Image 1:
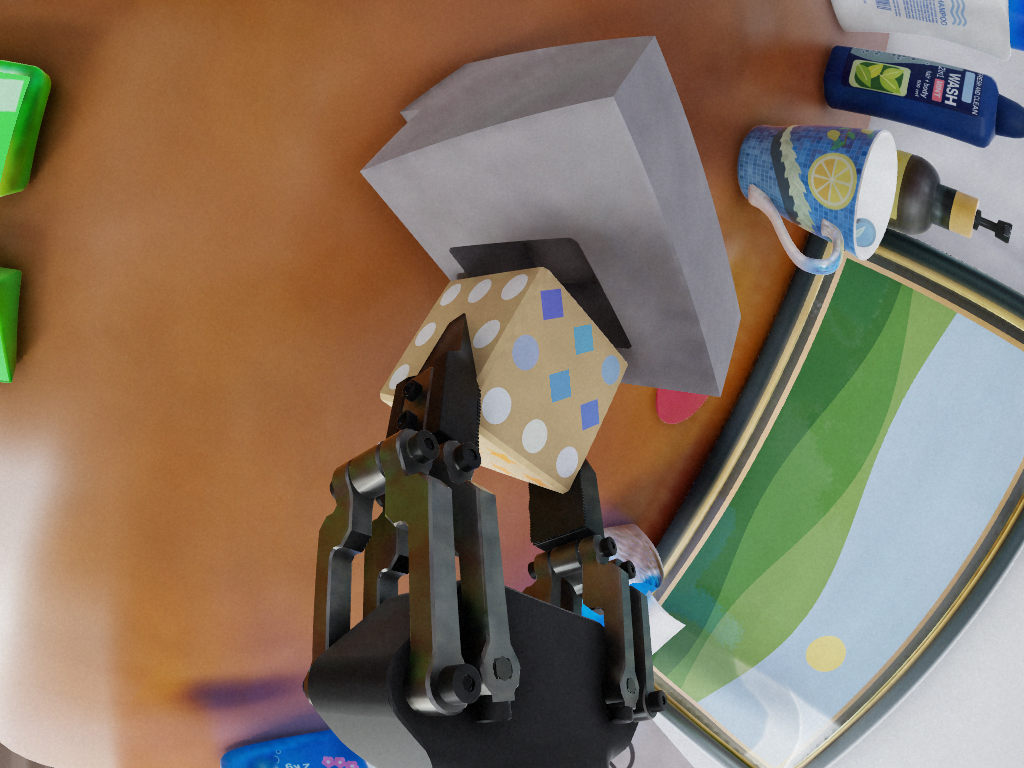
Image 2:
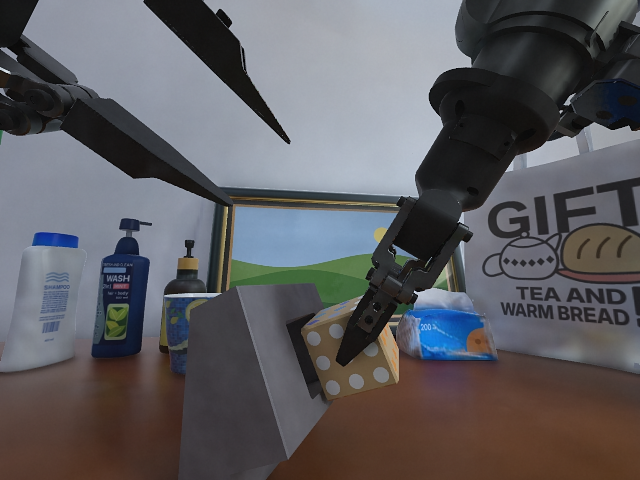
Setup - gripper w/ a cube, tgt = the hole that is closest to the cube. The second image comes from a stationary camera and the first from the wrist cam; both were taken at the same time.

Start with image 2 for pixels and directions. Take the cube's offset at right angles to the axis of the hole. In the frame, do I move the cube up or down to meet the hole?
up
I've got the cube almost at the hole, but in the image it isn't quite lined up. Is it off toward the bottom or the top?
bottom
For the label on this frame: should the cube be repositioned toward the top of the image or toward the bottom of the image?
Top
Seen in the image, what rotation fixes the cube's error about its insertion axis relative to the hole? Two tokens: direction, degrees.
clockwise 10
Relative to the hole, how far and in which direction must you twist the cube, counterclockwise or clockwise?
Twist it 10° clockwise.
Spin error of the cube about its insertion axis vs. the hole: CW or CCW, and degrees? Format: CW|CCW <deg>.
CCW 10
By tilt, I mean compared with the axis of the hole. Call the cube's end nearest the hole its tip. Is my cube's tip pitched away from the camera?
No.
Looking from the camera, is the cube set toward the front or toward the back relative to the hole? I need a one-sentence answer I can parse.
It is set toward the back.
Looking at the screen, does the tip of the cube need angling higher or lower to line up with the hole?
Lower
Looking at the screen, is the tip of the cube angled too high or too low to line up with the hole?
Too high
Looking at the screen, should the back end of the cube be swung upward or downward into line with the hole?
upward
